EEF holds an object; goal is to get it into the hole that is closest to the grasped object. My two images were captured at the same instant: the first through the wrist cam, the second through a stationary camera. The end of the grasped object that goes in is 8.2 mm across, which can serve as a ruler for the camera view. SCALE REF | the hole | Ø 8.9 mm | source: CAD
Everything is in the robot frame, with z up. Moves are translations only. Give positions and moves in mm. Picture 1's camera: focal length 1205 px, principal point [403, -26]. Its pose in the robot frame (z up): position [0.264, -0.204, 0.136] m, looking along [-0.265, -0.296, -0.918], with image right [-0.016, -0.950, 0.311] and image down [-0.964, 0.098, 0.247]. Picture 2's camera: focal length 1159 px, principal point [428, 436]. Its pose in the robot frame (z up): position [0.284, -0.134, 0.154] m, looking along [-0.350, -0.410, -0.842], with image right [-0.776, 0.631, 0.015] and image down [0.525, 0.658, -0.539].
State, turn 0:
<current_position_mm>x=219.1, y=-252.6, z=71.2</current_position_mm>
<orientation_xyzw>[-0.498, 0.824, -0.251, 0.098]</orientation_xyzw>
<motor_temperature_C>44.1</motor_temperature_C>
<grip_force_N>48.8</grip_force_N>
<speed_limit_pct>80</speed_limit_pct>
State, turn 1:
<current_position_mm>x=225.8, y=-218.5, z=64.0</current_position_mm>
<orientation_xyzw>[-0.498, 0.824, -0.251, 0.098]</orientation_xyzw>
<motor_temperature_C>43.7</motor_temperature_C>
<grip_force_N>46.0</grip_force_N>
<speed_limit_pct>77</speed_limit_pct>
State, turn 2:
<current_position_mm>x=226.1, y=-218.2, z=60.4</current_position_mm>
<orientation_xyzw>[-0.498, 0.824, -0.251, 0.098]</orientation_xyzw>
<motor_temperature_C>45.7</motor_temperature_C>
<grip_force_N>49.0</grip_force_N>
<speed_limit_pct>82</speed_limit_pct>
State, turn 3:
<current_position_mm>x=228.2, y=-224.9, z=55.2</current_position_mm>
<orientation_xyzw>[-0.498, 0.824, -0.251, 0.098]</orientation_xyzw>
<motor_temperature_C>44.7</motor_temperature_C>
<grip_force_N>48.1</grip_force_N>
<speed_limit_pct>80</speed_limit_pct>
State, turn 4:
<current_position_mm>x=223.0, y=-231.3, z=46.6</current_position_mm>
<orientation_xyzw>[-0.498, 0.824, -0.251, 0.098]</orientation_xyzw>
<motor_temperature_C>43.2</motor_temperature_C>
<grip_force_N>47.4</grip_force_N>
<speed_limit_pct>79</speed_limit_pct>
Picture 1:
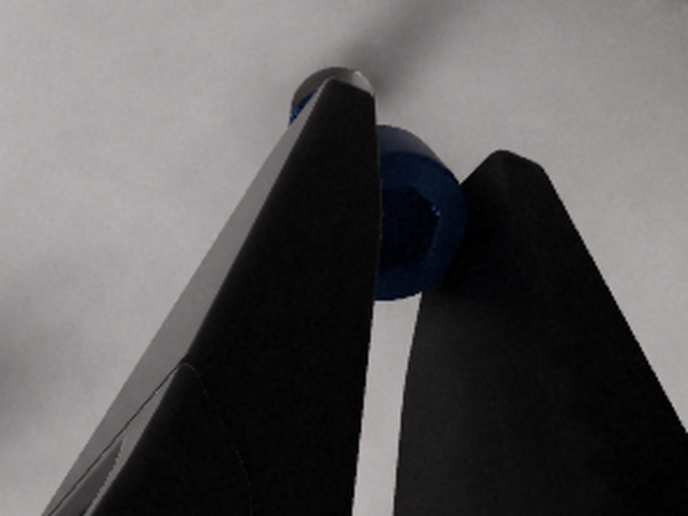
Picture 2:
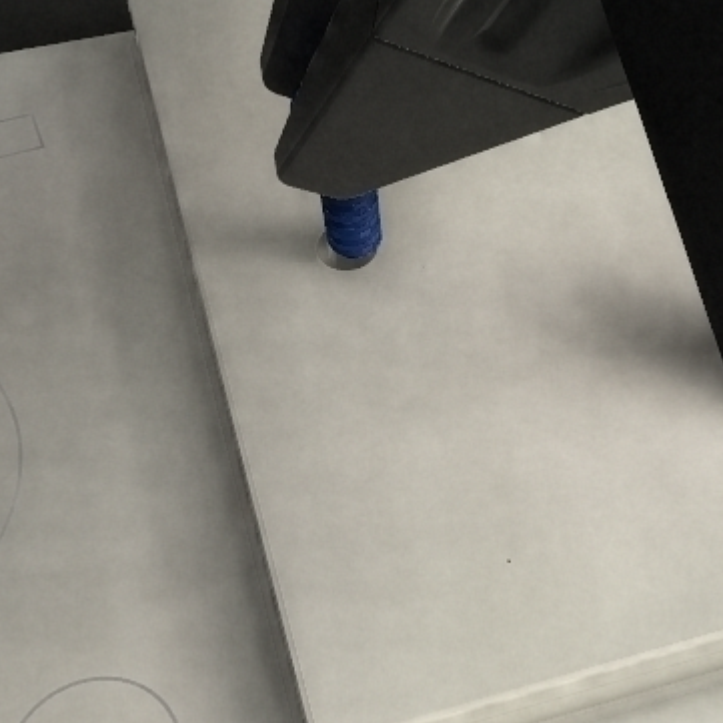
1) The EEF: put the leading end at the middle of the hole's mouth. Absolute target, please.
x=223.4, y=-233.0, z=43.5
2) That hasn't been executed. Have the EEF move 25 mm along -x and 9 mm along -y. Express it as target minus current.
x=-25.0, y=-9.0, z=0.0
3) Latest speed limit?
79%
